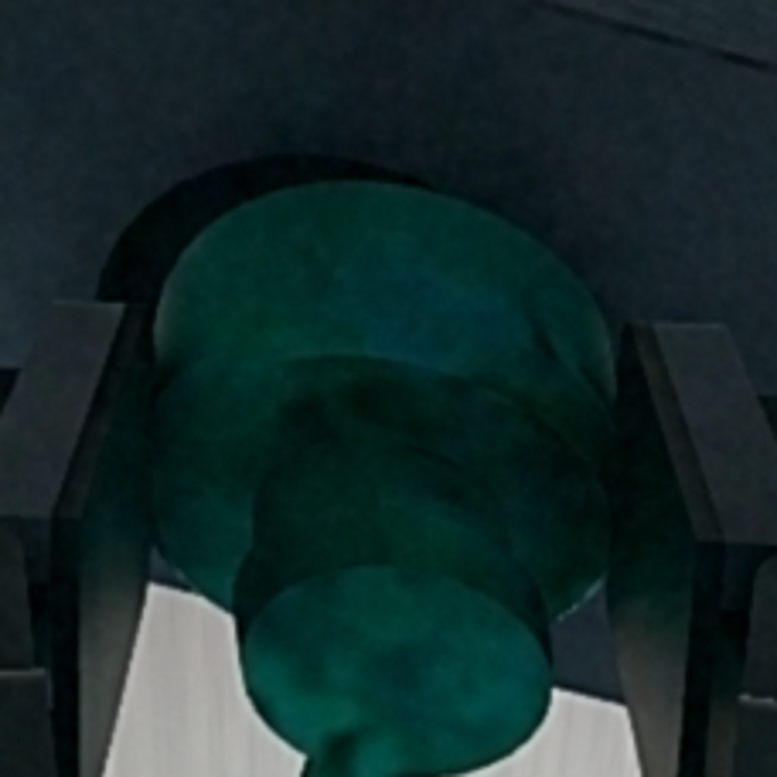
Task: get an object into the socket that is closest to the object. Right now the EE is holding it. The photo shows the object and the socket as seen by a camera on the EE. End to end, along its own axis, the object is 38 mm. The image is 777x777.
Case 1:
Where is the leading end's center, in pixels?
(384, 349)
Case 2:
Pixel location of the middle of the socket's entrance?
(330, 352)
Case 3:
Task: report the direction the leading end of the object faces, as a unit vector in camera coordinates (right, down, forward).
[0.01, -0.52, 0.86]
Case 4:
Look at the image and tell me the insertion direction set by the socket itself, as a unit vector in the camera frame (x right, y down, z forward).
[0.02, -0.31, 0.95]
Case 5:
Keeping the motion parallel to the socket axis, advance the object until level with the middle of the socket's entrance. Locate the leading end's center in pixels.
(384, 321)
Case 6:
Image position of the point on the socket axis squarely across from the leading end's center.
(329, 380)
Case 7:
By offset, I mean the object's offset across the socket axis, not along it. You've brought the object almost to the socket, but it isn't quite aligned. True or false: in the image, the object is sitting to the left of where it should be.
False
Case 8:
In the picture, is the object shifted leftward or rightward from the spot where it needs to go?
It's shifted rightward.
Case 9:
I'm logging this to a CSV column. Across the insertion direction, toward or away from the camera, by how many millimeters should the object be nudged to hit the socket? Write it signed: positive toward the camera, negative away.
-2.6
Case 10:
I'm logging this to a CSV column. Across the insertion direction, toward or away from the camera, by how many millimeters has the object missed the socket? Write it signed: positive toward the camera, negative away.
2.6
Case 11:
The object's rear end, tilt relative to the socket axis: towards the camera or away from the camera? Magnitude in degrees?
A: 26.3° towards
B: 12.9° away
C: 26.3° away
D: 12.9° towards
B
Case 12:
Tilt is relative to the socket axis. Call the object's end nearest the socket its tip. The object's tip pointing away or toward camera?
toward
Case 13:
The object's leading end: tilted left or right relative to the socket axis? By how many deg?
Left, 0.6°
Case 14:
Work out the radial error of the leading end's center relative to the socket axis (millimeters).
5.0 mm
